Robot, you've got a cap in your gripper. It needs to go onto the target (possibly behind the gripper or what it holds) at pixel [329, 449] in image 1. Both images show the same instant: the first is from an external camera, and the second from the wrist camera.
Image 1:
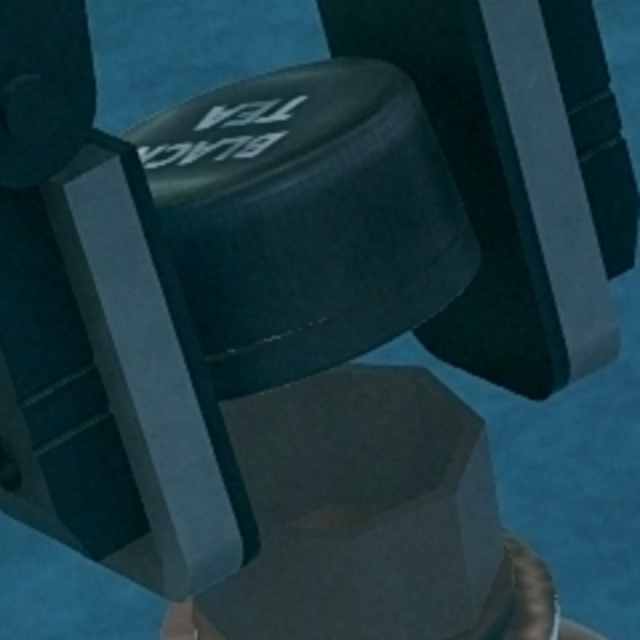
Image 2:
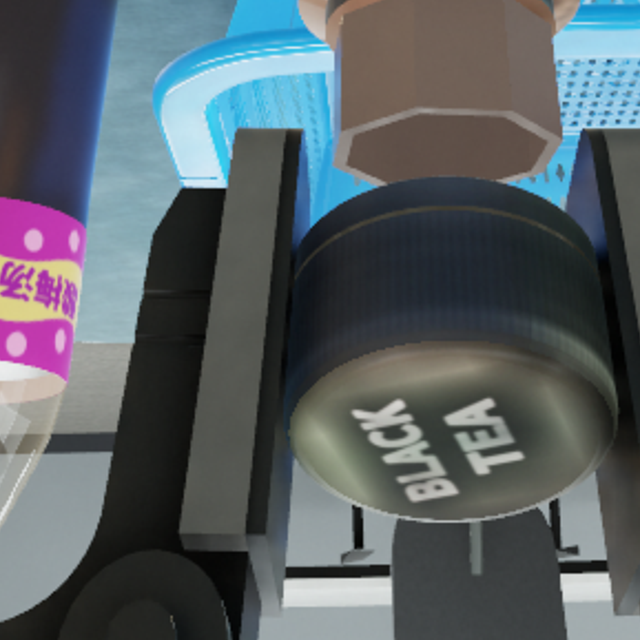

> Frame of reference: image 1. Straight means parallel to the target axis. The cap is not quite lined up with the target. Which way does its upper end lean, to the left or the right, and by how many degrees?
To the left, 11°
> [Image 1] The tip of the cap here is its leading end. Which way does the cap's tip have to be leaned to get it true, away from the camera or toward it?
Away
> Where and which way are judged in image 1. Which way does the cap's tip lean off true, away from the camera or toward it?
Toward
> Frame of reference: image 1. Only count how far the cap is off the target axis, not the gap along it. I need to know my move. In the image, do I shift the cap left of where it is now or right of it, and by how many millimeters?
Right of it, 0.6 mm
